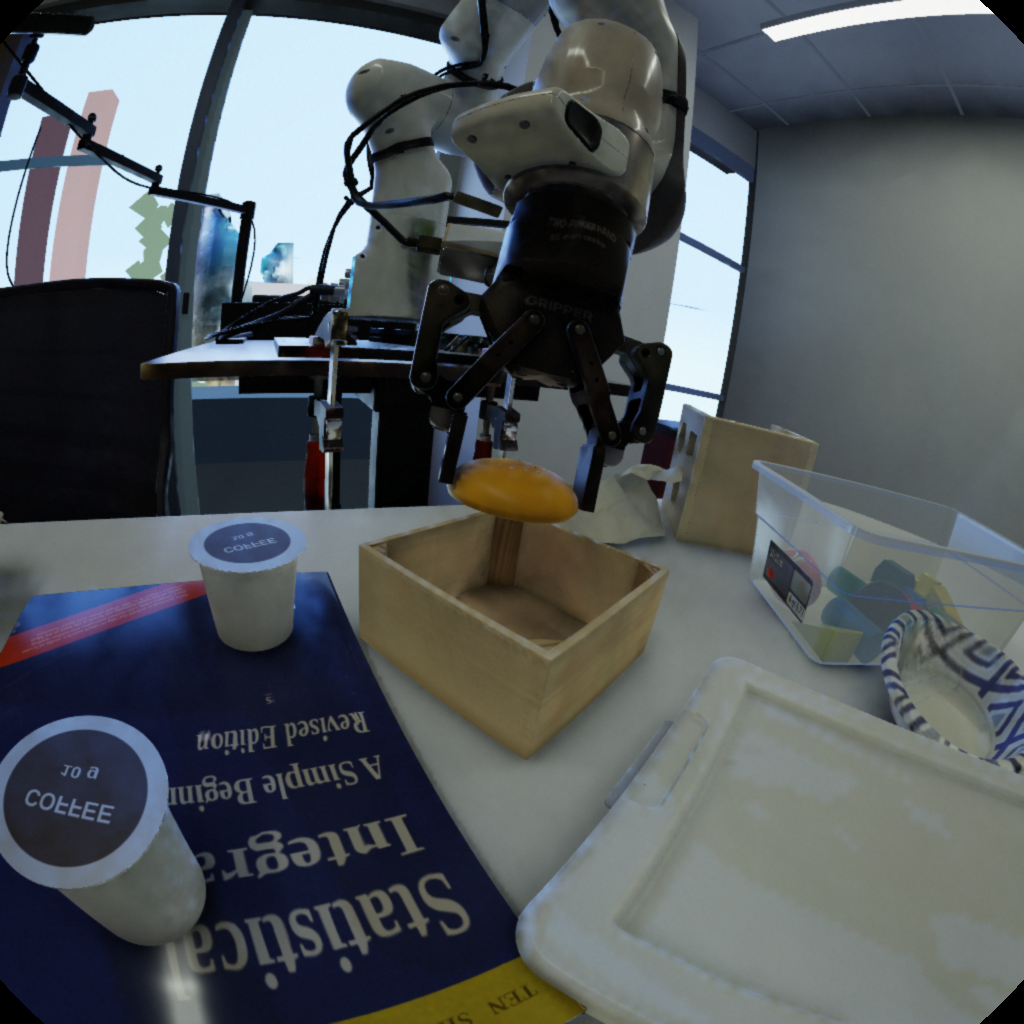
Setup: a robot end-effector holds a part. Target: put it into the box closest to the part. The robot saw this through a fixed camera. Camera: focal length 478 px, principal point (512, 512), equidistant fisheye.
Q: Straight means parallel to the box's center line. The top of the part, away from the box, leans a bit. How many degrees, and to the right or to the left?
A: 4° to the right

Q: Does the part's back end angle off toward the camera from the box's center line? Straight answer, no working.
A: no

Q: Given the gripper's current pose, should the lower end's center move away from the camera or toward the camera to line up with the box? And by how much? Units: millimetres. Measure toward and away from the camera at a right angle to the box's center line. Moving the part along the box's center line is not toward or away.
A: 7.0 mm toward

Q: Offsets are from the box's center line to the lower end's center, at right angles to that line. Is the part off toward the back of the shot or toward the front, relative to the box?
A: Toward the back

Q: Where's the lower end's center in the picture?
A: (511, 501)

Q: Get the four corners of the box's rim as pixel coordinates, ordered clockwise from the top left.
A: (368, 546), (507, 507), (661, 568), (550, 653)

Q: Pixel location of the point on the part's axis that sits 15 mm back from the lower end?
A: (516, 475)

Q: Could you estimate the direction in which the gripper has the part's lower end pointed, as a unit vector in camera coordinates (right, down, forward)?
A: [-0.20, 0.94, 0.28]

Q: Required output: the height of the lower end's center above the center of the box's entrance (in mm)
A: 31.1

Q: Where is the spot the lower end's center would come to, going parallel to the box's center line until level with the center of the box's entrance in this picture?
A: (504, 551)

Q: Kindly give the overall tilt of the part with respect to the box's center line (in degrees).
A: 5
